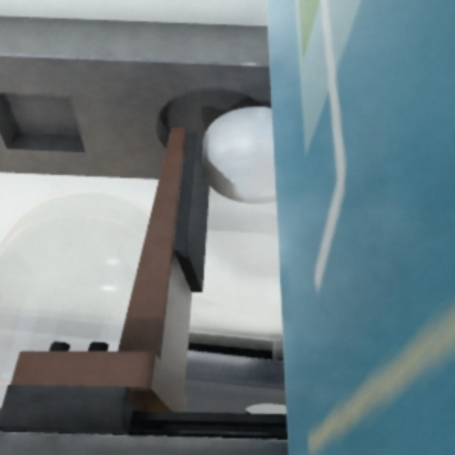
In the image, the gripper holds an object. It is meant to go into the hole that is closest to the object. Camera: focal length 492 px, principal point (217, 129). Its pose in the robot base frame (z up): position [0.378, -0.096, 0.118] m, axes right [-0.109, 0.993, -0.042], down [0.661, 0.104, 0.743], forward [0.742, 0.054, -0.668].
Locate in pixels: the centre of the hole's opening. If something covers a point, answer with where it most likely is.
(215, 131)

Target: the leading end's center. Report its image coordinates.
(256, 143)

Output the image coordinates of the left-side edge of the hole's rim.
(155, 130)

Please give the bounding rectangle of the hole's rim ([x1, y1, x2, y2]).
[156, 87, 275, 168]

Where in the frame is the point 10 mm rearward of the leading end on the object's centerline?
(256, 169)

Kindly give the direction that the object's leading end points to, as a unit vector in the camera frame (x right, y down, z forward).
[0.05, -0.74, 0.67]

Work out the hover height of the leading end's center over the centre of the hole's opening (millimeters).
5.0

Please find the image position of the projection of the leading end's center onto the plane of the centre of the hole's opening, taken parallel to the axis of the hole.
(256, 130)

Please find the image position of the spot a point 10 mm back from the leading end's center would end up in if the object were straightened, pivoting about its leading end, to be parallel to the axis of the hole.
(256, 169)

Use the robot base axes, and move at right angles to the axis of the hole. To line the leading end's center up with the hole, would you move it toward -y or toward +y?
-y

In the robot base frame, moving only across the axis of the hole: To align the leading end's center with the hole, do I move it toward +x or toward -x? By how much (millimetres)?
2.4 mm +x

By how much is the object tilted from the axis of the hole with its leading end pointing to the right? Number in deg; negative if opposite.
0

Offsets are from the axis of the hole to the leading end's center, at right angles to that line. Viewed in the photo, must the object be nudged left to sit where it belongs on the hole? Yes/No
Yes

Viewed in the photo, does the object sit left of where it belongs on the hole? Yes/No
No

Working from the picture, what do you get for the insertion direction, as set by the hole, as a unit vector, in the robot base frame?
[0.00, 0.00, -1.00]

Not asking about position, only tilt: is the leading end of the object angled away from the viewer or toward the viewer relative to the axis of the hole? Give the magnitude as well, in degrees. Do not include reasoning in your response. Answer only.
0°

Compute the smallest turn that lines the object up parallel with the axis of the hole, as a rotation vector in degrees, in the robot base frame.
[0, 0, 0]

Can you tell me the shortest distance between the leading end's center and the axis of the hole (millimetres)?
12.5
